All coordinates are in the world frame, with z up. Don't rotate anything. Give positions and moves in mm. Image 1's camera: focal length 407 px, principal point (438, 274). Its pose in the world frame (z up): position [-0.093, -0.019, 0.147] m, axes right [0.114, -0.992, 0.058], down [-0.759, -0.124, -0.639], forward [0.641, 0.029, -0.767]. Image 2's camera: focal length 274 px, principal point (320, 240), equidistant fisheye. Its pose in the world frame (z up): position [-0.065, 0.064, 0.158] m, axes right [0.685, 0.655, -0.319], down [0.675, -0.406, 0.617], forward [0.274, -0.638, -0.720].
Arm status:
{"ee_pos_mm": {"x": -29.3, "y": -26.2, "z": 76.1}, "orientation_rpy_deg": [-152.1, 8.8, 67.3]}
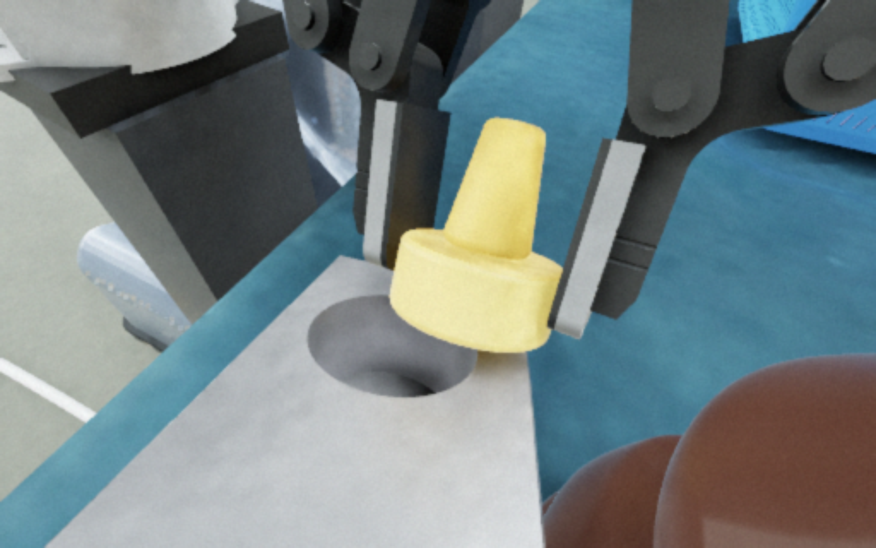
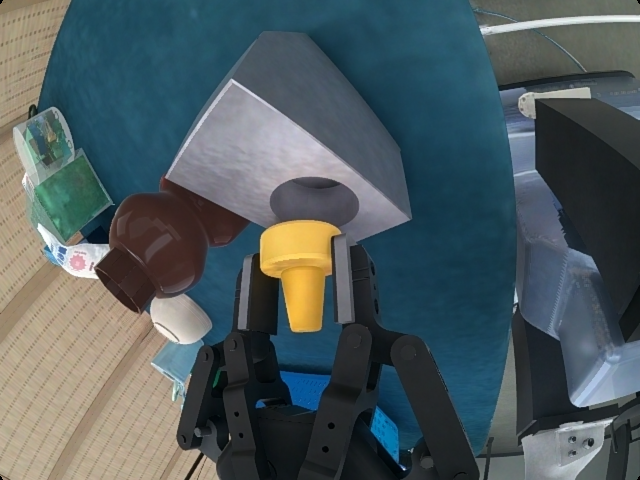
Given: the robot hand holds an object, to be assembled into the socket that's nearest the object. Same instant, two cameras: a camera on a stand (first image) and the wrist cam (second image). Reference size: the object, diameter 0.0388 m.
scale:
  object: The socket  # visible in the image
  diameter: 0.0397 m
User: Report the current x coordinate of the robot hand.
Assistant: -29.3
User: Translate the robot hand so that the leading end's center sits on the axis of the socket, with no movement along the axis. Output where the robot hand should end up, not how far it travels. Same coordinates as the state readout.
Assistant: {"x": -33.8, "y": -10.2, "z": 79.6}
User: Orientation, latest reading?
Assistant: [-152.1, 8.8, 67.3]
